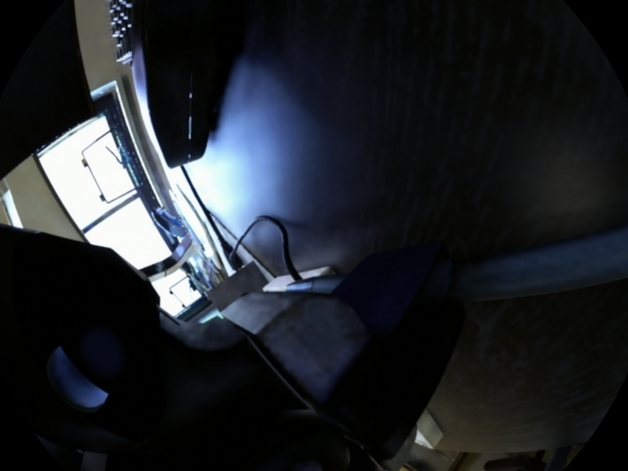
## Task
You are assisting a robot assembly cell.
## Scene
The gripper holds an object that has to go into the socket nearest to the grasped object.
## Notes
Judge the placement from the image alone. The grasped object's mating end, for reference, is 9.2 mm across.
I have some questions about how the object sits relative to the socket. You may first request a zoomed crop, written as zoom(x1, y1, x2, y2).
zoom(230, 220, 380, 370)
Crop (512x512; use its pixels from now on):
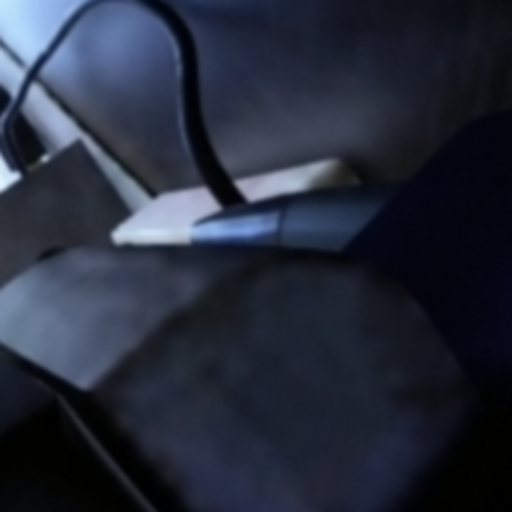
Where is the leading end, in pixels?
x=203, y=235
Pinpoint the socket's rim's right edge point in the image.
x=78, y=270
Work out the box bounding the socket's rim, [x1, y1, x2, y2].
[36, 247, 78, 290]
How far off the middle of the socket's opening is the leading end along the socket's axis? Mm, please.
Can't tell exactly from nearly end-on: roughly 131 to 155 mm. A look from the side would settle it.
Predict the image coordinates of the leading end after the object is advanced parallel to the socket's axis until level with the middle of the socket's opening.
x=57, y=267
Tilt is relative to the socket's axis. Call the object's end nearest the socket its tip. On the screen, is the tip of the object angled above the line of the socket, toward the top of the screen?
Yes
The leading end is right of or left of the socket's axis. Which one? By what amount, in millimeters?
0.2 mm left
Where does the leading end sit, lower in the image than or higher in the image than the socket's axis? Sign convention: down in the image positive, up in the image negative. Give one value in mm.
-0.5
